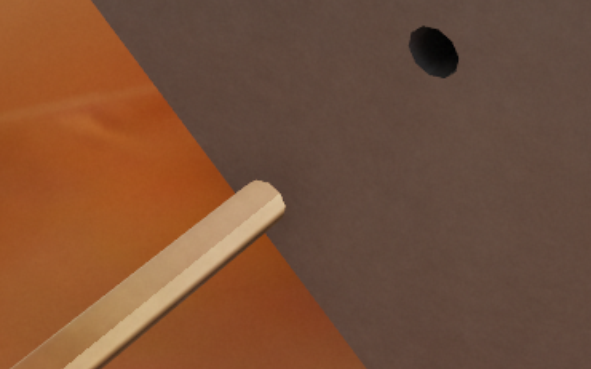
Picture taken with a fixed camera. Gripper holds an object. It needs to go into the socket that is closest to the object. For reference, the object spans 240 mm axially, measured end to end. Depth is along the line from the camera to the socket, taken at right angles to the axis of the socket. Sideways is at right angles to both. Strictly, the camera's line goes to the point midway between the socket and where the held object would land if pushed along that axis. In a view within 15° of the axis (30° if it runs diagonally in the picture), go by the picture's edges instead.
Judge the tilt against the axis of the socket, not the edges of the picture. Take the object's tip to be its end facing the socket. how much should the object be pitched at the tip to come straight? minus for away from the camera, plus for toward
+3.0°

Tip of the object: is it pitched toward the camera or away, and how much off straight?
Away, 3.0°

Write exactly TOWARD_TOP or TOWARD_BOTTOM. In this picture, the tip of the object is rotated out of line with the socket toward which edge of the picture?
TOWARD_BOTTOM
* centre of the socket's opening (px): (433, 52)
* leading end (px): (264, 201)
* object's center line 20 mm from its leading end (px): (108, 327)
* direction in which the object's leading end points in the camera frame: [0.40, -0.40, 0.83]
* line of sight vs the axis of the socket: 45.5 deg
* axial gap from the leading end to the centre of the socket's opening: 25.0 mm
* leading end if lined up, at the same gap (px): (264, 198)
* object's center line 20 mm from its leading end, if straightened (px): (106, 338)
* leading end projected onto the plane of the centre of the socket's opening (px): (433, 55)
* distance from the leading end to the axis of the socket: 0.4 mm
